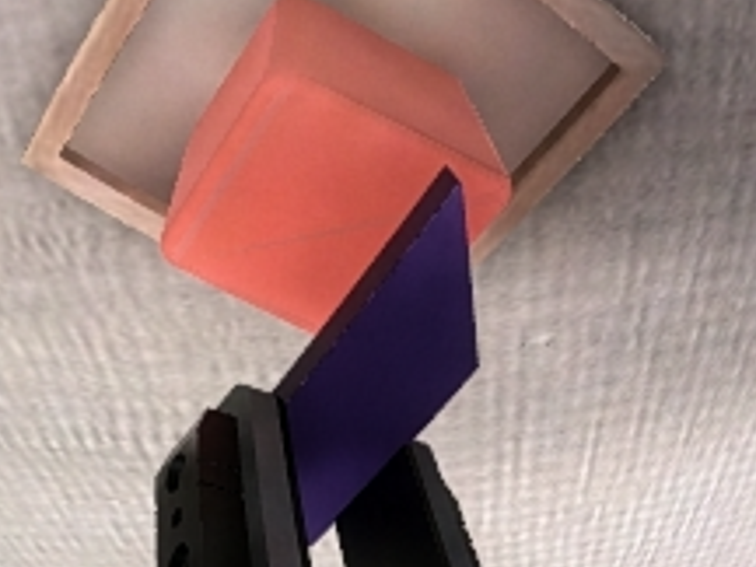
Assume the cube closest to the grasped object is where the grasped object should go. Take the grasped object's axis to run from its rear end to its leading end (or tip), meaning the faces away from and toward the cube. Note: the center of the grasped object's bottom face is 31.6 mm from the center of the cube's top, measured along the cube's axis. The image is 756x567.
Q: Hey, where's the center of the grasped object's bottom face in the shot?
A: (364, 378)
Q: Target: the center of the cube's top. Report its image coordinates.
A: (331, 231)
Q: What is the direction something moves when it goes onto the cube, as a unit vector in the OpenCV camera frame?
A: [-0.04, -0.48, 0.88]
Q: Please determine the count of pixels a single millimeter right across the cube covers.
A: 5.2
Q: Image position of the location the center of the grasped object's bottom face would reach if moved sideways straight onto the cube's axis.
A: (334, 346)
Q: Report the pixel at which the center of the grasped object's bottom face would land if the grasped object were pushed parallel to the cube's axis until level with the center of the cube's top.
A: (356, 262)
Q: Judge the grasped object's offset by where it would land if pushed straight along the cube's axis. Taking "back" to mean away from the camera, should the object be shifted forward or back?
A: forward
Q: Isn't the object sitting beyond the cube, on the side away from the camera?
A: Yes
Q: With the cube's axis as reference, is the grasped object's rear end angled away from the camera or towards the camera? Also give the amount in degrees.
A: towards, 3.7°
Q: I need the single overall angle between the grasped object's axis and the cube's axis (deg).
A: 12.1°
